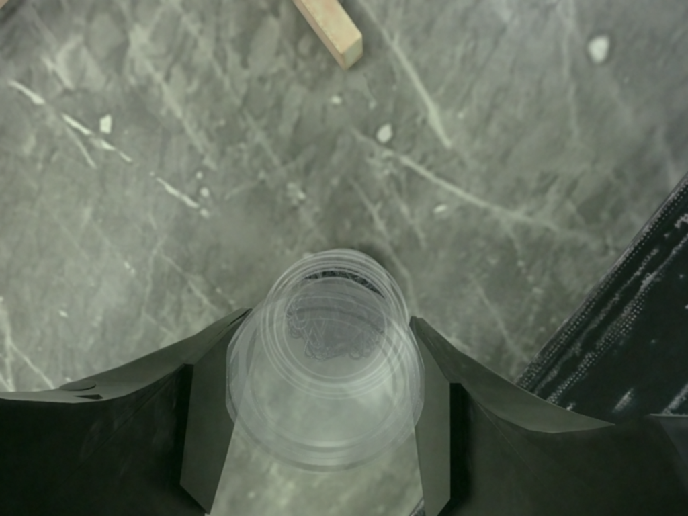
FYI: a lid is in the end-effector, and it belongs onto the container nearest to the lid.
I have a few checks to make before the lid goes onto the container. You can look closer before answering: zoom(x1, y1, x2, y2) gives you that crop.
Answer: zoom(160, 210, 450, 500)
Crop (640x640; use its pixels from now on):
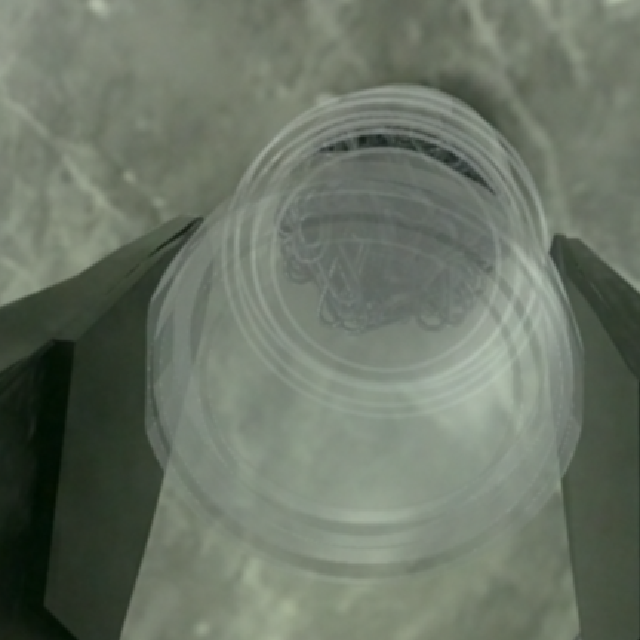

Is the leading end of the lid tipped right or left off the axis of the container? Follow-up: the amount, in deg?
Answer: left, 1 deg

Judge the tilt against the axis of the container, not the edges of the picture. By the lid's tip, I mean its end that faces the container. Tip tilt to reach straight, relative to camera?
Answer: 4° away from the camera.

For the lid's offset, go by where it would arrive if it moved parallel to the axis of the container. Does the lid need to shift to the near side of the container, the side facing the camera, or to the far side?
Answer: near
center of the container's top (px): [384, 263]
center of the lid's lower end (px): [366, 348]
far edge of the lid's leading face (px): [325, 525]
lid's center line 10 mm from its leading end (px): [360, 384]
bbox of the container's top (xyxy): [249, 128, 521, 392]
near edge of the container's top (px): [414, 131]
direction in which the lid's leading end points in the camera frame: [0.04, -0.21, 0.98]
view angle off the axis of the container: 19 deg
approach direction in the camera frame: [0.05, -0.14, 0.99]
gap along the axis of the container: 32.3 mm
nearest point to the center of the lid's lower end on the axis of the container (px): [368, 335]
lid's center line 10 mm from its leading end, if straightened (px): [359, 380]
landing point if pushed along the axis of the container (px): [383, 274]
